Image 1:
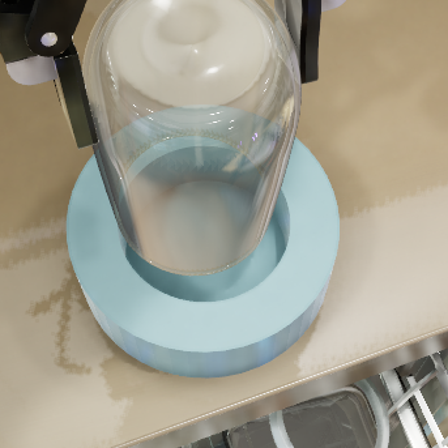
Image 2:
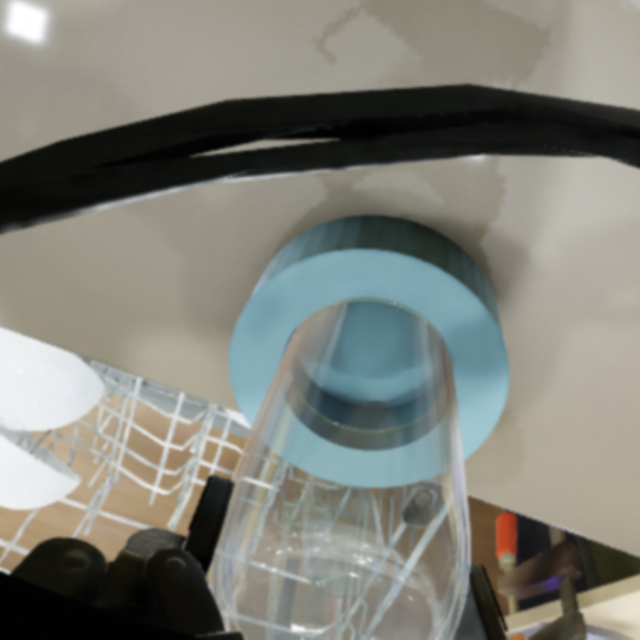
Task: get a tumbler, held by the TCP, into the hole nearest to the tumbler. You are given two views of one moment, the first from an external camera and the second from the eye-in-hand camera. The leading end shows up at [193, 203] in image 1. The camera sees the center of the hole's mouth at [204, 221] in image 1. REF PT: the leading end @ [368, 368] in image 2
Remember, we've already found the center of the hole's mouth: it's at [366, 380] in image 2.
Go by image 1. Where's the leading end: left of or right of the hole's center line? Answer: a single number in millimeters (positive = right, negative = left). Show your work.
Leading end at [193, 203], hole at [204, 221]
Gap along the axis ≈ 3.6 mm
Pushed straight in, it lands at [194, 206]
Its miss has a component of 9.5 px left
Scale that way ≈ 2.39 px/mm
Offset = 9.5 / 2.39 = 4.0 mm
Final answer: -4.0

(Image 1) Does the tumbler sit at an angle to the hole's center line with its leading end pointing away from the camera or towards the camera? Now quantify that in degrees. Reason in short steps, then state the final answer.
If it were straight, the tumbler would be seen about 26° from end-on
It's seen about 24° from end-on
Its tail end leans 26 - 24 = 2° towards the camera, so its leading end points away from the camera
Final answer: 2° away

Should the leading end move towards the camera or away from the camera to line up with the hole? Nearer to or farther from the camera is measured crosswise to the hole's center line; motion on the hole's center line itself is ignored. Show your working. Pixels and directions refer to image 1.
Image 1: leading end at [193, 203], hole at [204, 221]
Image 2: leading end at [368, 368], hole at [366, 380]
Let g be the gap along the axis, d the offset away from image 1's camera, and s the offset to the right in image 1
s ≈ -4.0 mm
In image 1 it looks 7.9 mm out along the axis: 0.43 g + 0.9 d + 0.01 s = 7.9
In image 2 it looks -4.9 mm out along the axis: 0.55 g - 0.73 d + 0.41 s = -4.9
Solving: g = 3.5 mm, d = 7.1 mm
Final answer: Towards

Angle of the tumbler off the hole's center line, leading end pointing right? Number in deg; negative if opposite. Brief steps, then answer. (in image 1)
Leading end at [193, 203]
50 mm back along its center line: [193, 146]
If it were straight, that would be at [188, 142]
The difference has a component of 4.4 px right
At about 2.74 px/mm, that's 4.4 / 2.74 = 1.6 mm
Its tail end leans asin(1.6 / 50) = 2° that way, so its leading end points left
Final answer: -2
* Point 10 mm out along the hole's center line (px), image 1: [204, 211]
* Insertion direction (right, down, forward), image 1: [-0.08, 0.33, 0.94]
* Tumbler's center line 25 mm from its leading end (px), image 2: [362, 407]
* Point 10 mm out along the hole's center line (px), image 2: [364, 394]
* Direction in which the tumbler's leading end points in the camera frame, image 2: [0.08, -0.49, 0.87]
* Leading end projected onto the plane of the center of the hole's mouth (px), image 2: [369, 363]

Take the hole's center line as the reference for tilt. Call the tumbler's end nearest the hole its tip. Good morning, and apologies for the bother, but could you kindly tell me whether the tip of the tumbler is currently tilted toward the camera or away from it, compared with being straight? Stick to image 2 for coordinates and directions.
Toward

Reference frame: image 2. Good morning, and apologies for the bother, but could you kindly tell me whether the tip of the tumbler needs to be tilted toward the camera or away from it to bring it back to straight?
Away
